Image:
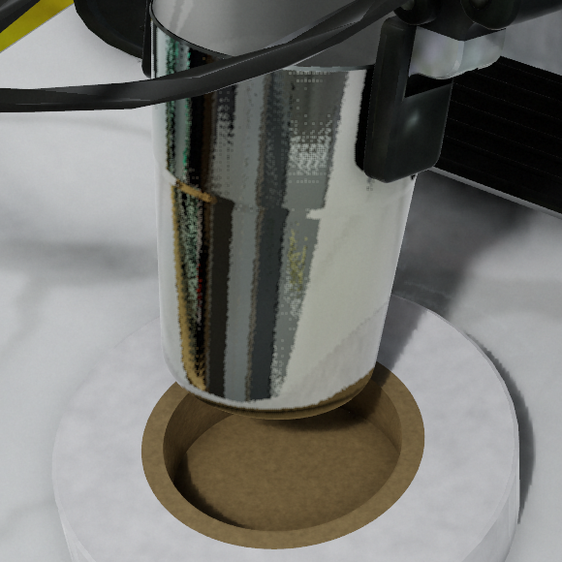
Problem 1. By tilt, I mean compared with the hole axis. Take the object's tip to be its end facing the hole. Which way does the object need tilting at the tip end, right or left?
Right
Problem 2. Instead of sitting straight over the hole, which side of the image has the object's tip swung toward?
Left
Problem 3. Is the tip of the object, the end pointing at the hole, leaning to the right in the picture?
No
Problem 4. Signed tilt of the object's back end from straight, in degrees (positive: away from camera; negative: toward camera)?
+14°
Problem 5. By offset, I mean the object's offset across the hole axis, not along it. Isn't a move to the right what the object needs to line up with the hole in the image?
Yes
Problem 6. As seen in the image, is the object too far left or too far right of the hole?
Too far left
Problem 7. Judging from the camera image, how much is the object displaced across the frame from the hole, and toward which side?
1.6 mm toward the left
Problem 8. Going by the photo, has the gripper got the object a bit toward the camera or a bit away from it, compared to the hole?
A bit away from the camera, 15.0 mm.
